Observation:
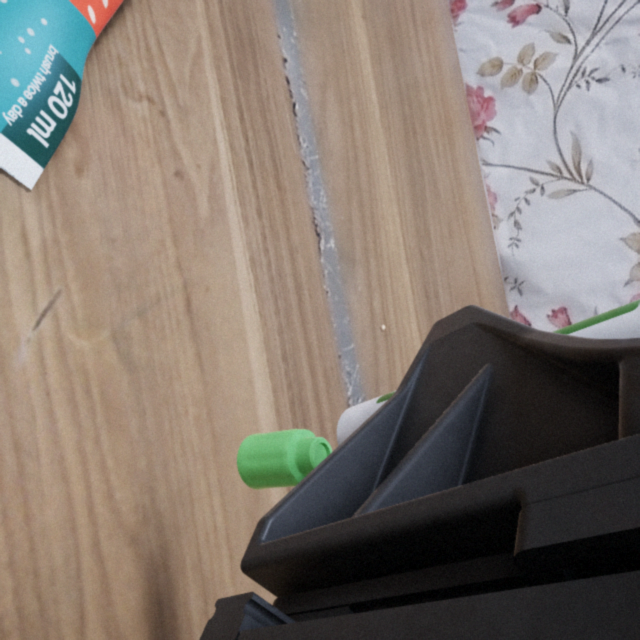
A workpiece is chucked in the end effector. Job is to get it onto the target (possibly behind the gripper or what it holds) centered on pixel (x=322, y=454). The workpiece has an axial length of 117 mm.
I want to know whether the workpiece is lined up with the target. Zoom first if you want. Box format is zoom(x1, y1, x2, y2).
zoom(170, 350, 410, 590)
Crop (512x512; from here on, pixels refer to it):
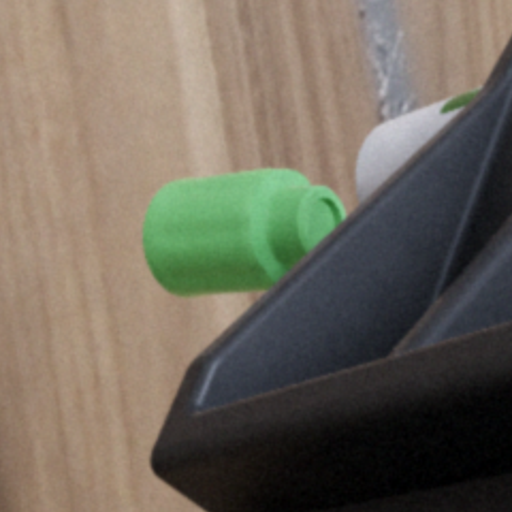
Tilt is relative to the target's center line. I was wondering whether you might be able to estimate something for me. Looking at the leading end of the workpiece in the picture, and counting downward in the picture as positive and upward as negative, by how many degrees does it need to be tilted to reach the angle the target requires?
-7°
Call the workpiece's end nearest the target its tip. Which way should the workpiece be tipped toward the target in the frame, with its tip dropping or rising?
rising
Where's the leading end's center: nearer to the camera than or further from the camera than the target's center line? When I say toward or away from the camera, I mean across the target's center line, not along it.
nearer
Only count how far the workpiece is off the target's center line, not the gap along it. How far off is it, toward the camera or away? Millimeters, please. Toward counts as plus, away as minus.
+12 mm
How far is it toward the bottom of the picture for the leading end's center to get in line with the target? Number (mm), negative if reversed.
3
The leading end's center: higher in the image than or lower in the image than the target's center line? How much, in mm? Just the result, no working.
higher, 3 mm
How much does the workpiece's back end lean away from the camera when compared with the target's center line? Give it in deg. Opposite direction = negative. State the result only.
-12
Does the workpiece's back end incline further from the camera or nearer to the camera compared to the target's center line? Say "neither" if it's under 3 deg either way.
nearer
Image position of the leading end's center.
[408, 189]
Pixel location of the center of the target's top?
[325, 223]
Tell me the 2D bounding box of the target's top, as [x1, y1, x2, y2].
[300, 184, 350, 263]
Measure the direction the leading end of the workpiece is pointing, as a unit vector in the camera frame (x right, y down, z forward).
[-0.60, 0.33, 0.73]
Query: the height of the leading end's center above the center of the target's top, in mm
23 mm
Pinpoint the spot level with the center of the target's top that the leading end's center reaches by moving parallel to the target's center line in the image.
[264, 206]
